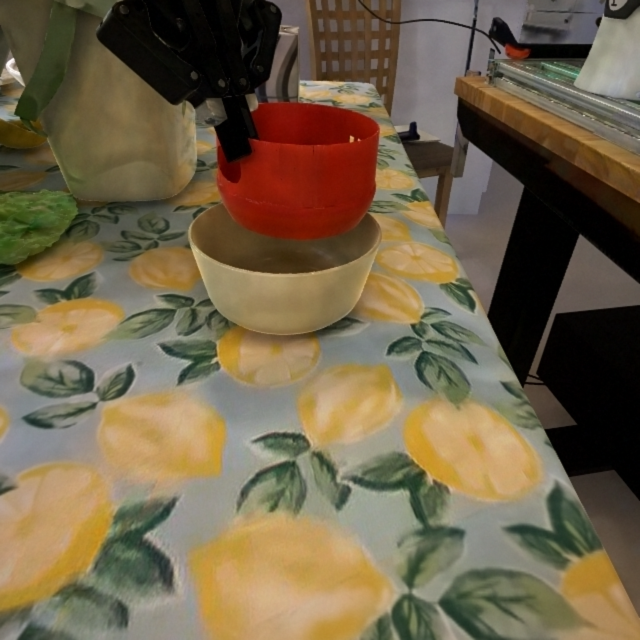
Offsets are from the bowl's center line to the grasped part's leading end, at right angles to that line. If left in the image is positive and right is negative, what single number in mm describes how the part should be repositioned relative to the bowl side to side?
+8.0 mm
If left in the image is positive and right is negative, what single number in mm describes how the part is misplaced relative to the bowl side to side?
-8.0 mm
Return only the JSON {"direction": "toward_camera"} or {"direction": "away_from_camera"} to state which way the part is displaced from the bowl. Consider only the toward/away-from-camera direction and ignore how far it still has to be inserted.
{"direction": "away_from_camera"}
